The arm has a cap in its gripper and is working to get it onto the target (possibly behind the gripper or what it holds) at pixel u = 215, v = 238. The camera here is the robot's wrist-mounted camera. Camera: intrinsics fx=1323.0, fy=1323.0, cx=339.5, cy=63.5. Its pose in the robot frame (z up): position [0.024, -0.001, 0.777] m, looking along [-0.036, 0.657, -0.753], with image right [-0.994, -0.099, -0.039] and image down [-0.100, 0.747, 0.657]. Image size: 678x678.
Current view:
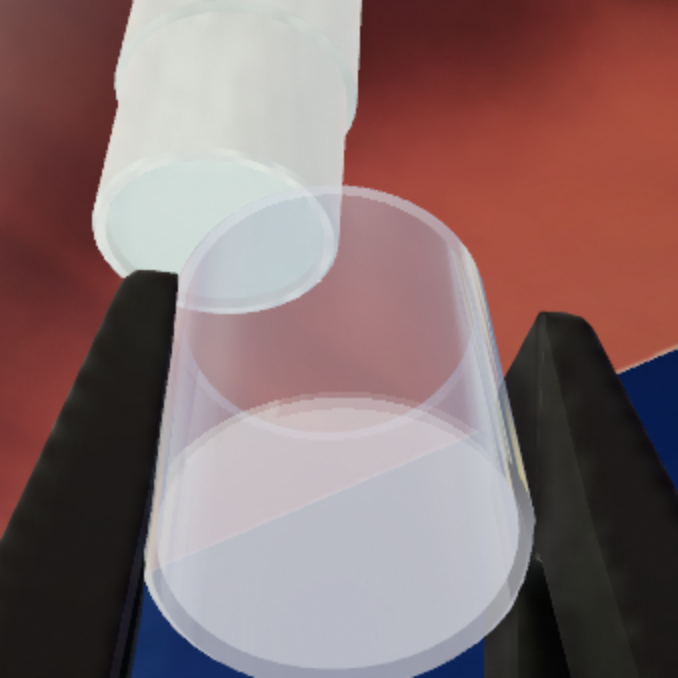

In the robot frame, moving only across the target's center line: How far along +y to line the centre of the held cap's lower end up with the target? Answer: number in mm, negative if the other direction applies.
7.2
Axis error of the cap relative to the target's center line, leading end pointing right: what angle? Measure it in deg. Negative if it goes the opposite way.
-2
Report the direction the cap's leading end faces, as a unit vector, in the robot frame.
[0.04, 0.27, -0.96]
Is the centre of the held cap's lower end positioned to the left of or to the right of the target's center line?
right
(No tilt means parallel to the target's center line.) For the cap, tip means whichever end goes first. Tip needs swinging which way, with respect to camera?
Toward the camera.
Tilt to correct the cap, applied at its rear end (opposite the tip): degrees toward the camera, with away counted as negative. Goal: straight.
-16°
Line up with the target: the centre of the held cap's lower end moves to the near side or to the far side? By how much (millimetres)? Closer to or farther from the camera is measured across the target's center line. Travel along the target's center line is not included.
7.3 mm to the far side
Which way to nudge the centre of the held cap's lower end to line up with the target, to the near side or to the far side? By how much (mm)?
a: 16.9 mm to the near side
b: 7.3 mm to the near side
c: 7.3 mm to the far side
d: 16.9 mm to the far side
c
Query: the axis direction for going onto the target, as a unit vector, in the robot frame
[0.00, 0.00, -1.00]
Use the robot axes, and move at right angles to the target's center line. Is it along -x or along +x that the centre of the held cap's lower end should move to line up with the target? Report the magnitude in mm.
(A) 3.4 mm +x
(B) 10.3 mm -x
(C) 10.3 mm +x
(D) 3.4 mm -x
C
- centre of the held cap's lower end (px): (329, 319)
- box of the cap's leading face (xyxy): [171, 183, 486, 441]
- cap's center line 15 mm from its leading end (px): (334, 449)
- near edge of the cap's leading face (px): (345, 183)
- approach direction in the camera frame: [0.04, -0.66, 0.75]
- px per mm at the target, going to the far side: 7.3
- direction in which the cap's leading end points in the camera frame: [-0.03, -0.43, 0.90]
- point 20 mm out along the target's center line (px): (187, 429)
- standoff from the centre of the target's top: 13.5 mm
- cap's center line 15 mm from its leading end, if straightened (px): (319, 488)
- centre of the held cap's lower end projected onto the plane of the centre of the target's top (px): (336, 195)
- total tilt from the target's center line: 16°
